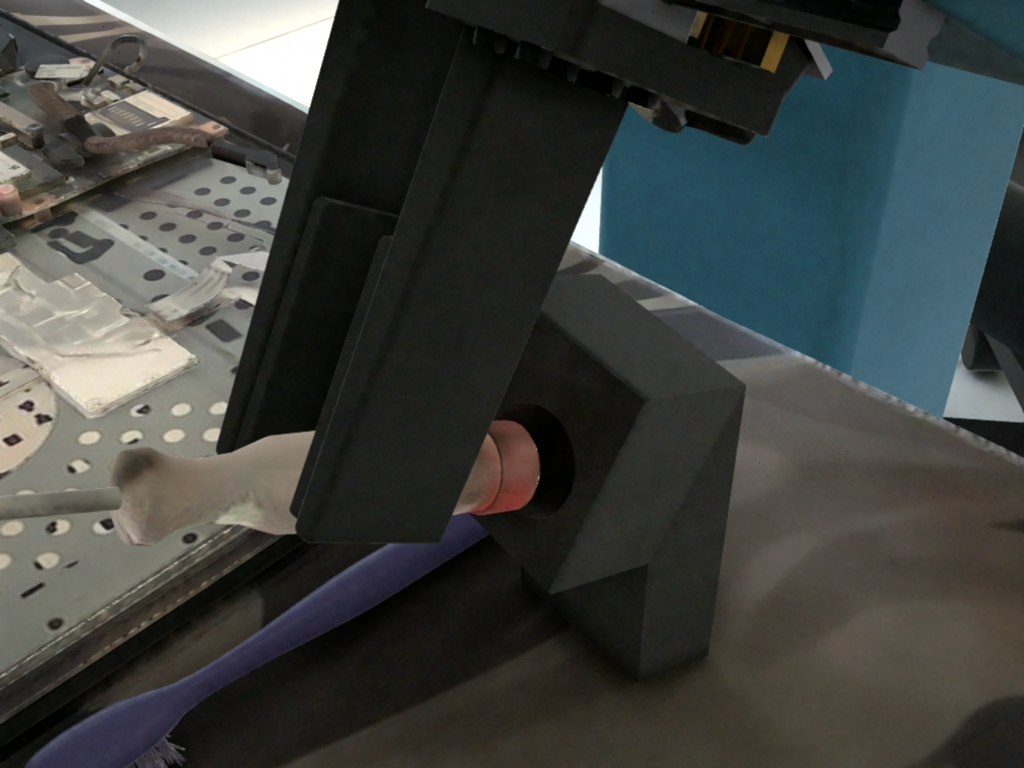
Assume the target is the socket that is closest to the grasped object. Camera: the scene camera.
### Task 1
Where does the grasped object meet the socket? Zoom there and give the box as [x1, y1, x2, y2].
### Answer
[260, 330, 680, 750]
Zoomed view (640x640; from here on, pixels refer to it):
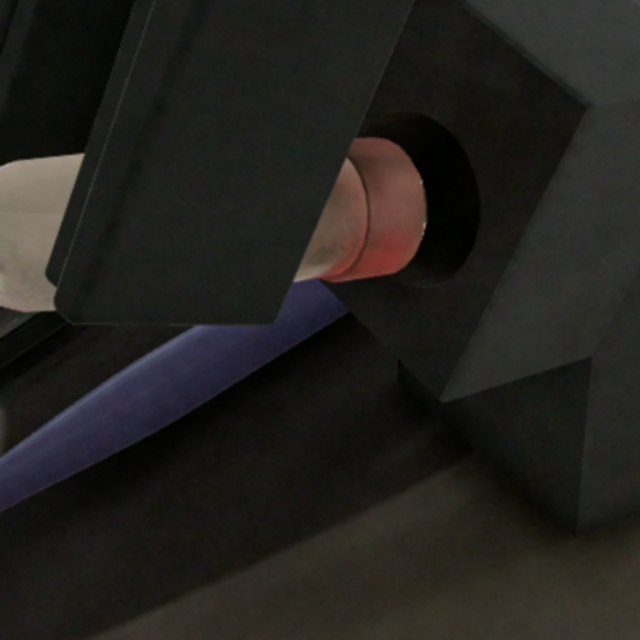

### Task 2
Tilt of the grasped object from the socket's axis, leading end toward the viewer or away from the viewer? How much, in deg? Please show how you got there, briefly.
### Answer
If it were straight, the grasped object would be seen about 43° from end-on
It's seen about 49° from end-on
Its tail end leans 49 - 43 = 6° away from the viewer, so its leading end points toward the viewer
Answer: Toward, 6 degrees

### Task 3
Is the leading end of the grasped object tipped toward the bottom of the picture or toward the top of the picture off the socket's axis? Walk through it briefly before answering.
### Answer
Leading end at [389, 205]
30 mm back along its center line: [160, 224]
If it were straight, that would be at [181, 245]
The difference has a component of 24.1 px toward the top of the picture
At about 10.26 px/mm, that's 24.1 / 10.26 = 2.3 mm
Its tail end leans asin(2.3 / 30) = 4° that way, so its leading end points toward the bottom of the picture
Answer: Down

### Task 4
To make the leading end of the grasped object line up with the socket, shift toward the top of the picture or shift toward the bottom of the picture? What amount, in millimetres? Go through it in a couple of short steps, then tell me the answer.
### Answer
Leading end at [389, 205], socket at [411, 199]
Gap along the axis ≈ 3.8 mm
Pushed straight in, it lands at [413, 200]
Its miss has a component of 1.7 px toward the bottom of the picture
Scale that way ≈ 9.09 px/mm
Offset = 1.7 / 9.09 = 0.2 mm
Answer: Up, 0.2 mm

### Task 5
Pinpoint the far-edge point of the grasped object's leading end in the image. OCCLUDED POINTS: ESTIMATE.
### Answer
[346, 214]

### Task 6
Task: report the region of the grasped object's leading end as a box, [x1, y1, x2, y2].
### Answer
[346, 137, 435, 273]

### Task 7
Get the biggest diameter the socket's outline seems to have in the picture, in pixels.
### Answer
178 px

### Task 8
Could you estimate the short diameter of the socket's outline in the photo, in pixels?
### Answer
130 px

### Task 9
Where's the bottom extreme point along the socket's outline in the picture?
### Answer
[428, 287]

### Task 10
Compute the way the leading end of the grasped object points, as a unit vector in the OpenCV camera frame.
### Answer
[0.75, -0.02, 0.66]
